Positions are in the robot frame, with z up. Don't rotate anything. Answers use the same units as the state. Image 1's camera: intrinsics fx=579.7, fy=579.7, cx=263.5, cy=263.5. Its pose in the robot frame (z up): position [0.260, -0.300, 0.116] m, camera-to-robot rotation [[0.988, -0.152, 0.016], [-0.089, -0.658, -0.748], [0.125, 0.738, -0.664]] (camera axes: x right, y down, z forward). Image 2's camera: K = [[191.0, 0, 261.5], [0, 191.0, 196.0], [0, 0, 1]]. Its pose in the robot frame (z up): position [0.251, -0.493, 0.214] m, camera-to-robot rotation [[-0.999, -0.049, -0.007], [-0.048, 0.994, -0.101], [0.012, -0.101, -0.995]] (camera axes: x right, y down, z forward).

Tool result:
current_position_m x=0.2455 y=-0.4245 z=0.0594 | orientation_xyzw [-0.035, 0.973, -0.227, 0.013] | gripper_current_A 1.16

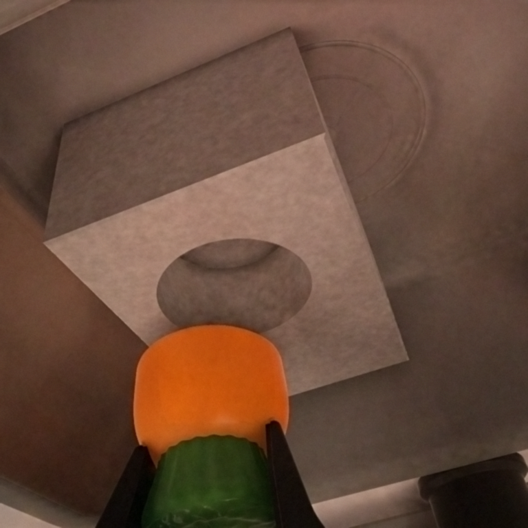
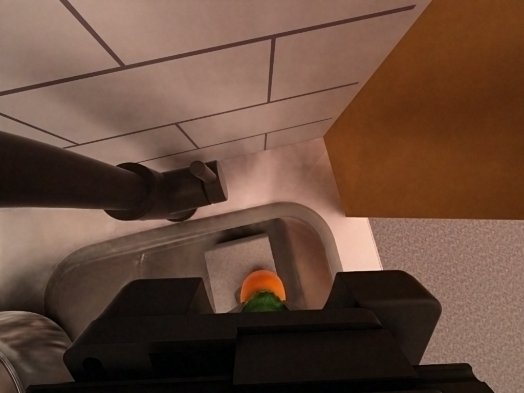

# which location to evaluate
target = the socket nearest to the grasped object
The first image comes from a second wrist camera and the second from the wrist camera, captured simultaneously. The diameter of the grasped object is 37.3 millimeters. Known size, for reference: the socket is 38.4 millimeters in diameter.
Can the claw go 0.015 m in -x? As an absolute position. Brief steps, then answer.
Now at x=0.2455 y=-0.4245 z=0.0594
Move by x=-0.0150 y=0.0000 z=0.0000
x: 0.2455 - 0.0150 = 0.2305
y: -0.4245 + 0.0000 = -0.4245
z: 0.0594 + 0.0000 = 0.0594
Answer: x=0.2305 y=-0.4245 z=0.0594
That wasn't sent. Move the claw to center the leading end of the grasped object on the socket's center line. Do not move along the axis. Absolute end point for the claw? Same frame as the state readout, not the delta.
x=0.2551 y=-0.4080 z=0.0594
